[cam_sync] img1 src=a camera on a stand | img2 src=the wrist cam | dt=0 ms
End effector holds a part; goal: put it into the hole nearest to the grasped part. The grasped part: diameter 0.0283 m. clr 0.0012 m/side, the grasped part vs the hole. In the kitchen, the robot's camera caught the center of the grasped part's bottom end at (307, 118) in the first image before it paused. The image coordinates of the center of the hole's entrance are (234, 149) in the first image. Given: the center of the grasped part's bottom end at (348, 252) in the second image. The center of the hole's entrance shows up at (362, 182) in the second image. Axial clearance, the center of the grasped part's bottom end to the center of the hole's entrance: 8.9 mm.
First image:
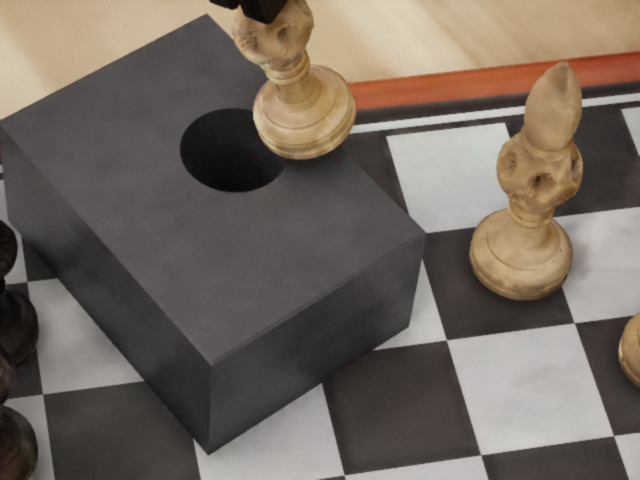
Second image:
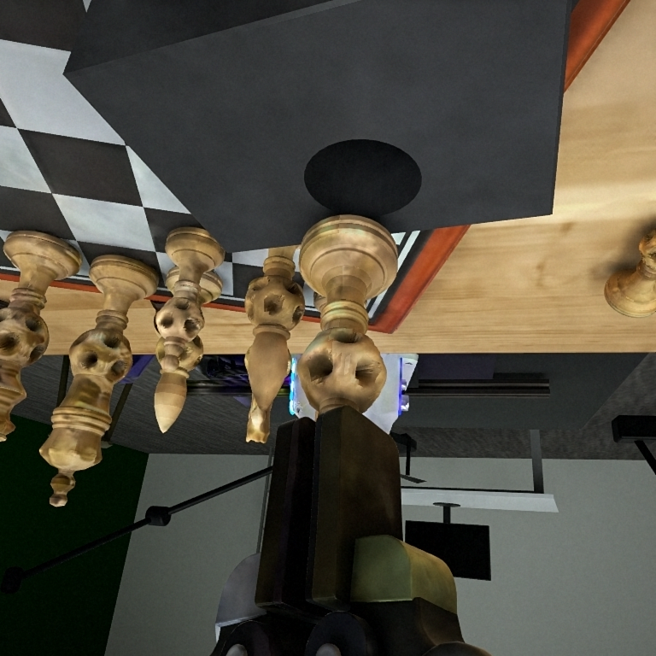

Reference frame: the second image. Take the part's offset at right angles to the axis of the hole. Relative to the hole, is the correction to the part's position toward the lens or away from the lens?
Toward the lens
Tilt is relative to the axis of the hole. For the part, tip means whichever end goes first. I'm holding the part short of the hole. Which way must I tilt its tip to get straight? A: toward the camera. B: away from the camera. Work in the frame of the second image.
A
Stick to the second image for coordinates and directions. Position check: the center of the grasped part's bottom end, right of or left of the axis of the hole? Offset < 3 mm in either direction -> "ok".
ok
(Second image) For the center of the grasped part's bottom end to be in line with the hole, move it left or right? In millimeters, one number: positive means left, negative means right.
-2
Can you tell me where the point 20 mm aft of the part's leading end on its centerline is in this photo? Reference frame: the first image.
(291, 77)
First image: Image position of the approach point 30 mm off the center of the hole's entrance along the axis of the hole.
(237, 78)
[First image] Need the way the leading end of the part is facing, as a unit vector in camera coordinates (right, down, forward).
[0.20, 0.50, 0.84]
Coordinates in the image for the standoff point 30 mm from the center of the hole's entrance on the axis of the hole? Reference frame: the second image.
(355, 282)
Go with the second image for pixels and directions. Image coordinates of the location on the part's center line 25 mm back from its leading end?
(343, 316)
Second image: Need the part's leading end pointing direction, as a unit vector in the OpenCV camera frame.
[0.08, -0.76, 0.64]
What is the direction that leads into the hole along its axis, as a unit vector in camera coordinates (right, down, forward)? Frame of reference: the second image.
[0.08, -0.91, 0.40]
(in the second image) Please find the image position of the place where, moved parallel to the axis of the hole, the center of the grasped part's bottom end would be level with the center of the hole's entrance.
(350, 226)
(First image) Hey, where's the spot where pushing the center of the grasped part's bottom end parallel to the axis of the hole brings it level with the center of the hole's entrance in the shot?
(305, 139)
